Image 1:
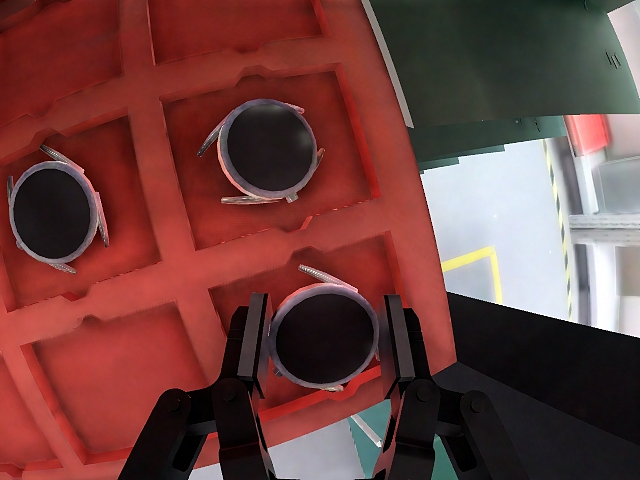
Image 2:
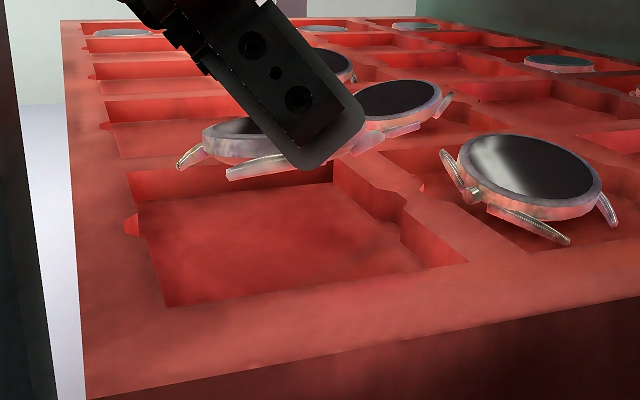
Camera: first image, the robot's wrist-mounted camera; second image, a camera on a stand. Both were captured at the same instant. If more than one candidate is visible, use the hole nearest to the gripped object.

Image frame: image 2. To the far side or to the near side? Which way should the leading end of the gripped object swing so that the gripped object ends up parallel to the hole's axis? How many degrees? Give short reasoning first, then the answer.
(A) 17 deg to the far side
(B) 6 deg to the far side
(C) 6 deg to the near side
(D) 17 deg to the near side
Leading end at (287, 158)
10 mm back along its center line: (284, 123)
If it were straight, that would be at (287, 124)
The difference has a component of 1.0 px to the far side
At about 0.9 px/mm, that's 1.0 / 0.9 = 1.1 mm
Its rear end leans asin(1.1 / 10) = 6° that way, so its leading end points to the near side
Answer: B
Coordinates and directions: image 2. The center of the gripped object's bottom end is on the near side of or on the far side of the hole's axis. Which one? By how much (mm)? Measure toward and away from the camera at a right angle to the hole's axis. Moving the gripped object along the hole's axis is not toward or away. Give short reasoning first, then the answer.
Image 2: leading end at (287, 158), hole at (272, 210)
Image 1: leading end at (321, 331), hole at (325, 330)
Let g be the gap along the axis, d the offset away from image 2's camera, and s the offset to the right in image 2
s ≈ 4.0 mm
In image 2 it looks 15.0 mm out along the axis: 0.93 g + 0.37 d = 15.0
In image 1 it looks -1.1 mm out along the axis: 0.42 g - 0.65 d - 0.63 s = -1.1
Solving: g = 13.5 mm, d = 6.6 mm
Answer: Far side, 6.6 mm
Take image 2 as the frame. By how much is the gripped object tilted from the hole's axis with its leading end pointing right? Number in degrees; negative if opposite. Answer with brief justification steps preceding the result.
Leading end at (287, 158)
10 mm back along its center line: (284, 123)
If it were straight, that would be at (287, 124)
The difference has a component of 3.3 px left
At about 3.57 px/mm, that's 3.3 / 3.57 = 0.9 mm
Its rear end leans asin(0.9 / 10) = 5° that way, so its leading end points right
Answer: 5
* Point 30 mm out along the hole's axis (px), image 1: (349, 351)
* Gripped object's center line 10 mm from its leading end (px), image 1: (325, 340)
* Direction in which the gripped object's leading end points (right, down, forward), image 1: [-0.18, -0.12, 0.98]
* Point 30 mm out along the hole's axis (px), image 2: (272, 106)
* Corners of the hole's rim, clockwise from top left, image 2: (111, 173), (345, 153), (486, 260), (144, 312)
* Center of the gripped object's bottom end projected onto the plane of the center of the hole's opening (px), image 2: (286, 202)
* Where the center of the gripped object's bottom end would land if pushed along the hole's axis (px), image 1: (312, 323)
